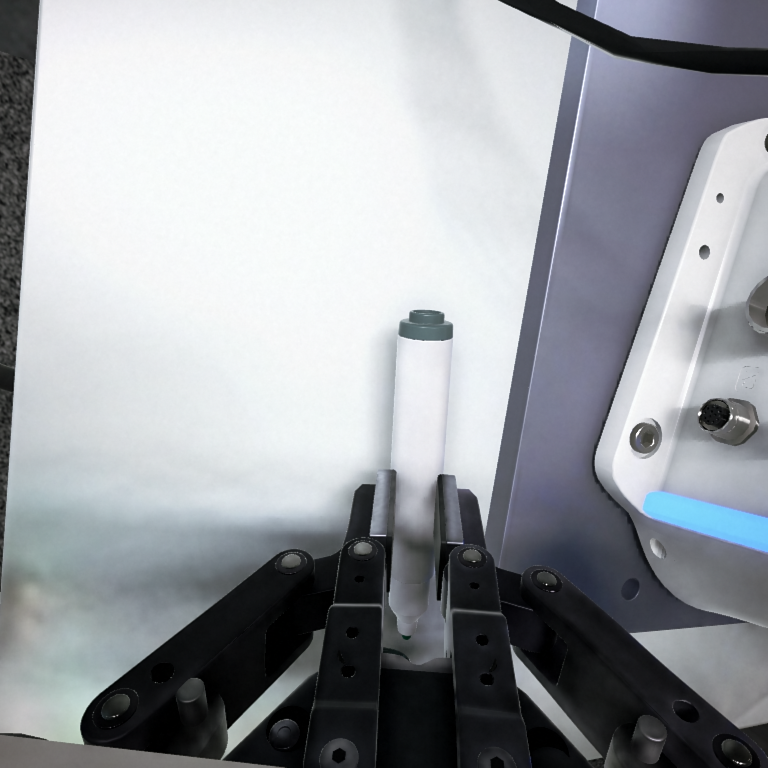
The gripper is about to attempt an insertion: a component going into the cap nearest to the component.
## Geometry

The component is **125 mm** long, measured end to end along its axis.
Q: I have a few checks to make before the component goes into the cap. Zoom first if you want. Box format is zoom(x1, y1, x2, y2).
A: zoom(310, 570, 480, 740)
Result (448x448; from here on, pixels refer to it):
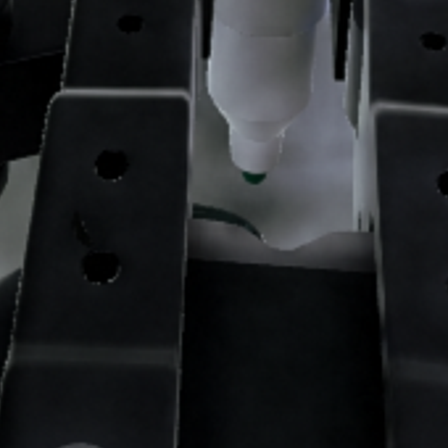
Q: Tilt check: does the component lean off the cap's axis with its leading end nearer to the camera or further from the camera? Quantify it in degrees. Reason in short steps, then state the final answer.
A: If it were straight, the component would be seen about 60° from end-on
It's seen about 49° from end-on
Its tail end leans 60 - 49 = 11° nearer to the camera, so its leading end points further from the camera
Final answer: 11 degrees further
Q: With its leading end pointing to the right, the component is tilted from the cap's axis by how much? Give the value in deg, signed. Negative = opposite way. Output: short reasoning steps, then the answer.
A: Leading end at [253, 180]
20 mm back along its center line: [261, 62]
If it were straight, that would be at [271, 49]
The difference has a component of 8.7 px to the left
At about 7.03 px/mm, that's 8.7 / 7.03 = 1.2 mm
Its tail end leans asin(1.2 / 20) = 3° that way, so its leading end points to the right
Final answer: +3
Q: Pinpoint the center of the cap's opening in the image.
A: [208, 238]
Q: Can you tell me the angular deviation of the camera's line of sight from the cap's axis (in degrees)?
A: 58
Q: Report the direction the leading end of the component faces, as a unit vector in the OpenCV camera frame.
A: [-0.04, 0.96, 0.27]
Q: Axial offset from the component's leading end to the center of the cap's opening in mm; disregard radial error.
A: 9.9 mm
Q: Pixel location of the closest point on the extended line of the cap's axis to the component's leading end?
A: [217, 174]
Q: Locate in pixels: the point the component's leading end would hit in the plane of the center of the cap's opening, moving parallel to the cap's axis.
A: [244, 244]
